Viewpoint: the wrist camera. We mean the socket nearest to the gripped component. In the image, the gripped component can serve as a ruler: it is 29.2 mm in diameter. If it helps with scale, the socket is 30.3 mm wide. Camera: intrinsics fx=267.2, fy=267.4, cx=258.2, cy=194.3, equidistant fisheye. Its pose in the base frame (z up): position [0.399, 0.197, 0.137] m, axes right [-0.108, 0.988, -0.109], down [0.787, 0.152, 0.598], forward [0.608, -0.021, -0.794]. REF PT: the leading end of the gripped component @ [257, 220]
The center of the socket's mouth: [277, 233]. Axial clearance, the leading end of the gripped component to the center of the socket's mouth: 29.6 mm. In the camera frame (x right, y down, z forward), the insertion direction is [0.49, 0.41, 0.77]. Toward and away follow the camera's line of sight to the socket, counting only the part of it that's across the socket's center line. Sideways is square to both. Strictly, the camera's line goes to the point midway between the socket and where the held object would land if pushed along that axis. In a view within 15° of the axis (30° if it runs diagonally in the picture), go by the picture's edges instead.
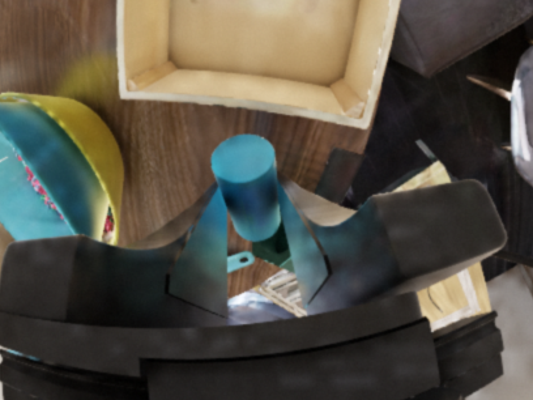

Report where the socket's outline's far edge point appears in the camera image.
[263, 223]
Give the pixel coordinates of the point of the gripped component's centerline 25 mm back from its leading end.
[252, 198]
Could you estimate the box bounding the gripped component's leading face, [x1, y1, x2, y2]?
[234, 200, 280, 241]
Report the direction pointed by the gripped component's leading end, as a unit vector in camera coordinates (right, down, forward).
[0.10, 0.56, 0.82]
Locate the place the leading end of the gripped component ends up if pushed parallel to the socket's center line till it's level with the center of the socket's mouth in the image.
[277, 234]
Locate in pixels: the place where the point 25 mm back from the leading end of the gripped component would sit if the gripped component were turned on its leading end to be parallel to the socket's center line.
[234, 205]
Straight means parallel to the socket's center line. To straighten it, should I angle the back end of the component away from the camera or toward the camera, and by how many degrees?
Away from the camera, 14.4 degrees
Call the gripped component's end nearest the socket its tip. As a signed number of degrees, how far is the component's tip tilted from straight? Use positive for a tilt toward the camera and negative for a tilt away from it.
-14.4°
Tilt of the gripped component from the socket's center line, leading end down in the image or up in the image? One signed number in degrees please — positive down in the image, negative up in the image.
19.6
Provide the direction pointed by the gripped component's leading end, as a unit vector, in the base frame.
[0.93, 0.17, -0.33]
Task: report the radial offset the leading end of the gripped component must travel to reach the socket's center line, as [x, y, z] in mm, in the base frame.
[-0.4, -0.1, -0.8]
